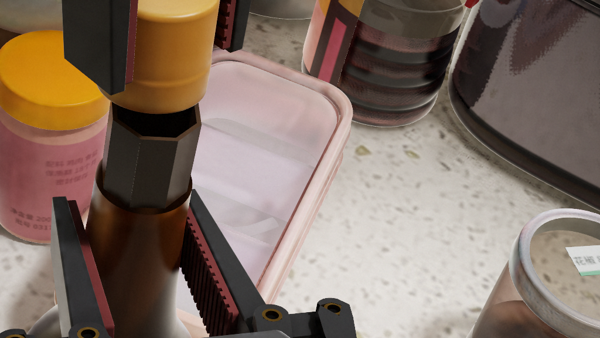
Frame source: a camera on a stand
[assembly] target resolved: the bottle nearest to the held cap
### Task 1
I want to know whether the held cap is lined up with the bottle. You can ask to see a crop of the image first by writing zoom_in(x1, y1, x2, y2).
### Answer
zoom_in(40, 0, 260, 220)
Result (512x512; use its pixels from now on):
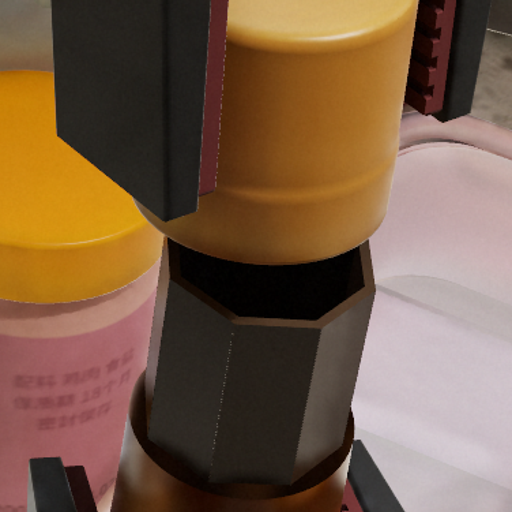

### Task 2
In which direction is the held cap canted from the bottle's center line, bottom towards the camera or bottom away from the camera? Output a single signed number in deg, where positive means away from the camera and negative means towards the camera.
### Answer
-6

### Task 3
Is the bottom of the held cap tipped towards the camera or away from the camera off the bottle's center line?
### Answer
Towards

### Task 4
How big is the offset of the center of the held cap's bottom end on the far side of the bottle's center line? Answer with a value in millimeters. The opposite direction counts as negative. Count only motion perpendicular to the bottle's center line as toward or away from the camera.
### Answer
3.1

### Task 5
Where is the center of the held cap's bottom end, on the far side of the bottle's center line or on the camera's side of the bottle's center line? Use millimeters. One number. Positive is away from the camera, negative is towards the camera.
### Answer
3.1

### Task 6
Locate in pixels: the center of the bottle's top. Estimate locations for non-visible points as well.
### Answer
[270, 254]

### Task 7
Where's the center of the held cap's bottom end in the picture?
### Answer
[259, 191]

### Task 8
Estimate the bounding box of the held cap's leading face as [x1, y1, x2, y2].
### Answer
[128, 122, 388, 267]

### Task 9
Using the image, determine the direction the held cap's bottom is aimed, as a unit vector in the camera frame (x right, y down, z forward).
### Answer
[-0.16, 0.78, 0.60]

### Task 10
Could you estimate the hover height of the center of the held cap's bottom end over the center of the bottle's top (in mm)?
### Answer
7.4

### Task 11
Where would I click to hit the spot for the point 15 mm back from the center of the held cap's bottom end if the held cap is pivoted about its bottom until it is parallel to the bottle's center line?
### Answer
[274, 98]

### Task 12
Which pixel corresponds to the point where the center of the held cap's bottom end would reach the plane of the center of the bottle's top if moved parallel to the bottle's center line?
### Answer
[252, 235]
